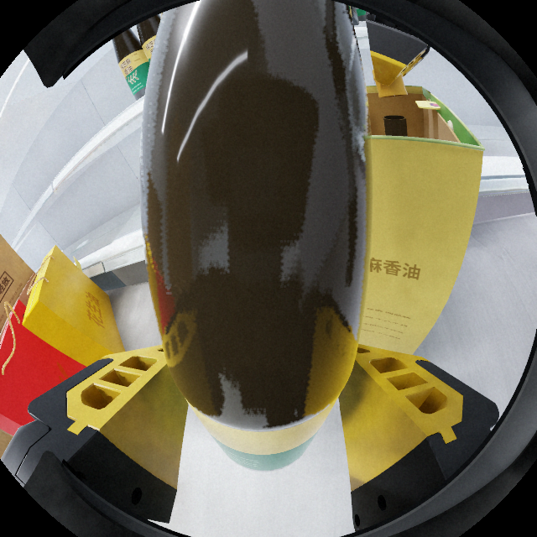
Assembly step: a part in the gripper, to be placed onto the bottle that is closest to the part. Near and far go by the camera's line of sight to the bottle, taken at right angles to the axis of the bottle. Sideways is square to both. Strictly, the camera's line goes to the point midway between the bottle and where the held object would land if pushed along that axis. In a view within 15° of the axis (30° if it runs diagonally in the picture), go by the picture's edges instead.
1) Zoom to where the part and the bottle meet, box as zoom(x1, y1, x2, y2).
zoom(350, 40, 450, 140)
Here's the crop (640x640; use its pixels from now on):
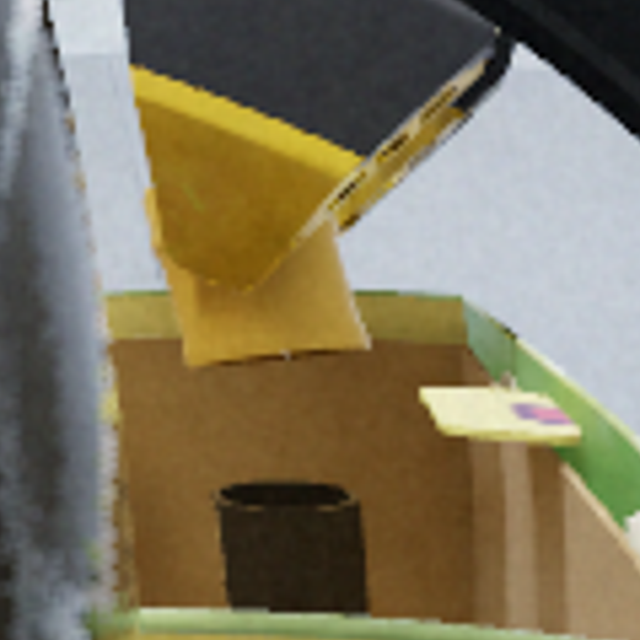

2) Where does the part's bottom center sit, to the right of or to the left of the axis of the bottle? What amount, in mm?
2.3 mm right

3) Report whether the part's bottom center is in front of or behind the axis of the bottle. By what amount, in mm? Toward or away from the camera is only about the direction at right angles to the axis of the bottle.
Can't tell exactly from this view: probably between 1.0 mm in front and 18.0 mm behind. A closer look or another angle would help.

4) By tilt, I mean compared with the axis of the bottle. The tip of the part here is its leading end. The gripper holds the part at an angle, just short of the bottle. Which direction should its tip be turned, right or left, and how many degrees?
Left, 6 degrees

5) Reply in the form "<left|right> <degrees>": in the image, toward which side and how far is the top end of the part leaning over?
left 6

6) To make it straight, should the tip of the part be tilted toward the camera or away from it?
The tip should be tilted 10° away from the camera.
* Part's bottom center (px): [278, 357]
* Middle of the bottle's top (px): [284, 494]
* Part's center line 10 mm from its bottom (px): [264, 304]
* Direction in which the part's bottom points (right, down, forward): [0.33, 0.78, 0.53]
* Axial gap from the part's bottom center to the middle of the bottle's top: 25.3 mm
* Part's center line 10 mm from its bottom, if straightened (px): [270, 303]
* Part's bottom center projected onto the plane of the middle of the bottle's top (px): [296, 489]
